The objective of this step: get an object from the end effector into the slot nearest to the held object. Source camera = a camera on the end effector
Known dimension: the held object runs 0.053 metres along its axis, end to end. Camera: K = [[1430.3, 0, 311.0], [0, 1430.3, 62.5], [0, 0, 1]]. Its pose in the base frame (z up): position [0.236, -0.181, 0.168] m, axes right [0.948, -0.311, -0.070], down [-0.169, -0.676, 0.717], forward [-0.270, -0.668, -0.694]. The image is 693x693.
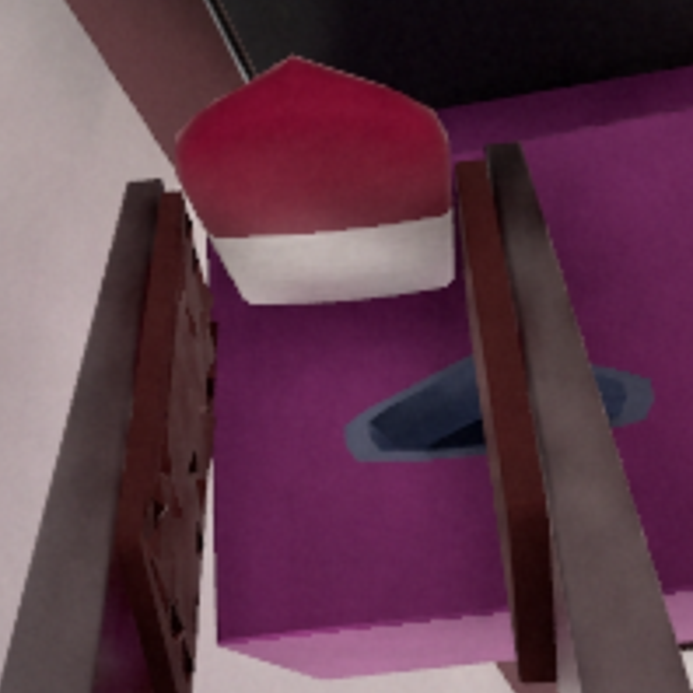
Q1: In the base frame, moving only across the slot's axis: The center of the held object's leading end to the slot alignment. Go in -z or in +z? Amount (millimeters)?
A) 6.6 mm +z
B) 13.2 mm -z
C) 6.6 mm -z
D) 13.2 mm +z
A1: D
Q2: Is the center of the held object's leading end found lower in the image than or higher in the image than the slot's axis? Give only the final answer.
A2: Higher
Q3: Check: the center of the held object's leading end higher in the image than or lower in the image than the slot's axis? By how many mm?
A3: Higher, 13.5 mm
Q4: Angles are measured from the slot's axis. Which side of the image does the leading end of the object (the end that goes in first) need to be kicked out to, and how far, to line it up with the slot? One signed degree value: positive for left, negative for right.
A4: -12.4°
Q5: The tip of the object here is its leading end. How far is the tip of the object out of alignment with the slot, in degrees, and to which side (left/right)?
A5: 12.4 degrees, left
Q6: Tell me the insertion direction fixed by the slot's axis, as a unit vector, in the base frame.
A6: [0.00, -0.96, -0.27]
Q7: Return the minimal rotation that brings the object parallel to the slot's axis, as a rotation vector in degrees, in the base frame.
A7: [-3, -3, 12]
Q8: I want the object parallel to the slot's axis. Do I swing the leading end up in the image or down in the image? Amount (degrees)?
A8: Down, 2.8 degrees
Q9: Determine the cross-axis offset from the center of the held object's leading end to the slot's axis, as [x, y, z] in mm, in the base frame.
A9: [14.5, -3.7, 13.2]
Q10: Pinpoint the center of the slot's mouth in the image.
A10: [492, 398]
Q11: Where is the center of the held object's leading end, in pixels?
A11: [347, 280]
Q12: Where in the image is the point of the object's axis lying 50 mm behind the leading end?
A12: [296, 97]
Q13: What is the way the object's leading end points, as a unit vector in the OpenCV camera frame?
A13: [0.11, 0.44, 0.89]
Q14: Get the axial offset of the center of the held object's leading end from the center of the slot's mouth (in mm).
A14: 5.7 mm
